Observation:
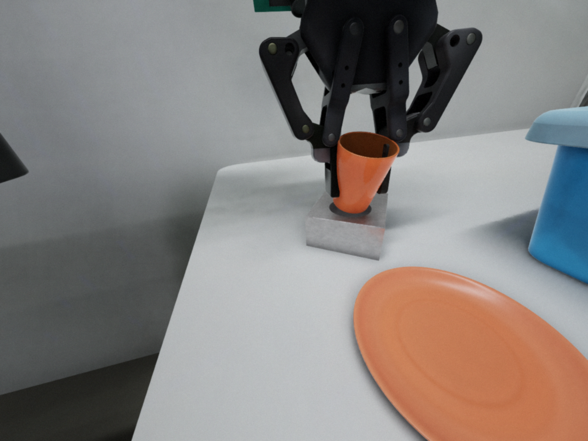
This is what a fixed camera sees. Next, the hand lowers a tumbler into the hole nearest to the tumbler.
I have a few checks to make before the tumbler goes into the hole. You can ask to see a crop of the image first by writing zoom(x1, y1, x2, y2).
zoom(290, 120, 410, 240)
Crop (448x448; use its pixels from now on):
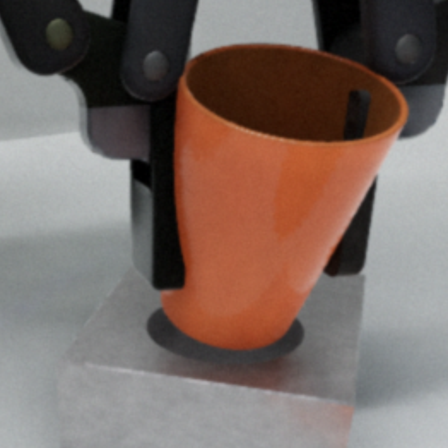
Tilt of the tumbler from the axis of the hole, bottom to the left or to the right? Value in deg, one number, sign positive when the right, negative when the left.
-10
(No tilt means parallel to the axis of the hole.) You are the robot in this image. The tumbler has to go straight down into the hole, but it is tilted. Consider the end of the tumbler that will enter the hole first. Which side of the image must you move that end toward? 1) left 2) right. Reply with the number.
2
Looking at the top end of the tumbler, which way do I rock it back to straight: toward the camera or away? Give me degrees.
Away from the camera, 14°
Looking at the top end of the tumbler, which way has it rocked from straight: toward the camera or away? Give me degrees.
Toward the camera, 14°
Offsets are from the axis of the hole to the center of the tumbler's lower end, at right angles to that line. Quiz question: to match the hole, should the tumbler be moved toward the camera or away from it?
Away from it
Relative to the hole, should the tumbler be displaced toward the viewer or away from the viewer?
Away from the viewer
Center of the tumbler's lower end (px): (224, 306)
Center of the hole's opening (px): (223, 327)
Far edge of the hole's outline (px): (226, 296)
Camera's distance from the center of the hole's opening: 18.8 cm
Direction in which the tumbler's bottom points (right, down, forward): [-0.03, 0.69, 0.72]
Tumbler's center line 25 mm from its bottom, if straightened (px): (233, 202)
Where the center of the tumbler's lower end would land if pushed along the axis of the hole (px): (222, 332)
